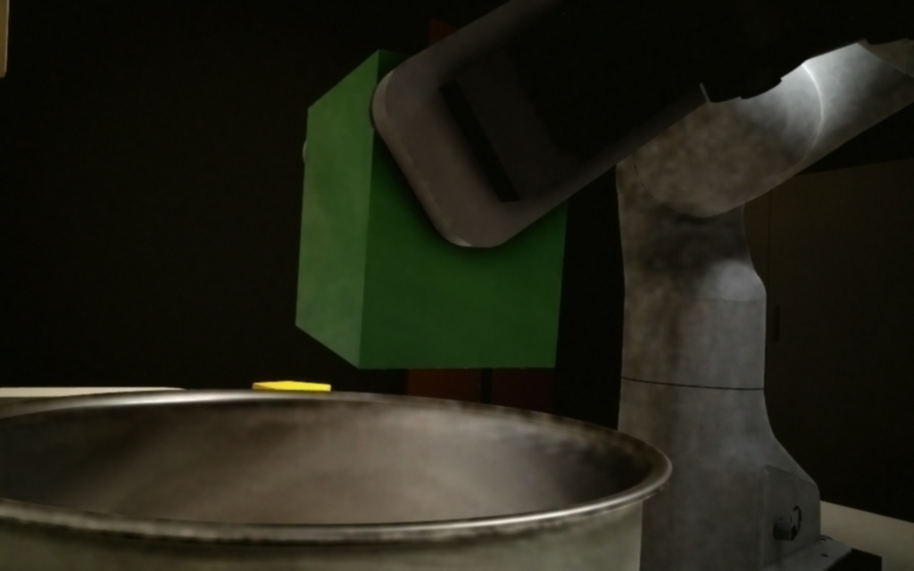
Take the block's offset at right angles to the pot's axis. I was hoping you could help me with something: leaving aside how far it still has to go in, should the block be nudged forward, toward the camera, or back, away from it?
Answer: back

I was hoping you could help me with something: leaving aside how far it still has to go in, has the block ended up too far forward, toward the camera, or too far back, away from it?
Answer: forward

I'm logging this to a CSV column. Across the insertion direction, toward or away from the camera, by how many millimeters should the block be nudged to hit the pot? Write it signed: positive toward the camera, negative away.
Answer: -26

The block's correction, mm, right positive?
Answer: -13 mm

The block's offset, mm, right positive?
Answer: 13 mm

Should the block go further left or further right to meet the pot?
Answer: left

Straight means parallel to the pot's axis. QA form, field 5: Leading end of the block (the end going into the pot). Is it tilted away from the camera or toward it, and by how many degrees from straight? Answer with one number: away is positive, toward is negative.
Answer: 6.4°

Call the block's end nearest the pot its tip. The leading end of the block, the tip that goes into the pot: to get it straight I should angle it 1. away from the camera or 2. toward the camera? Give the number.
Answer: 2

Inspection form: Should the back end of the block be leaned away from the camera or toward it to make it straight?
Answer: The back end should be leaned 6.4° away from the camera.
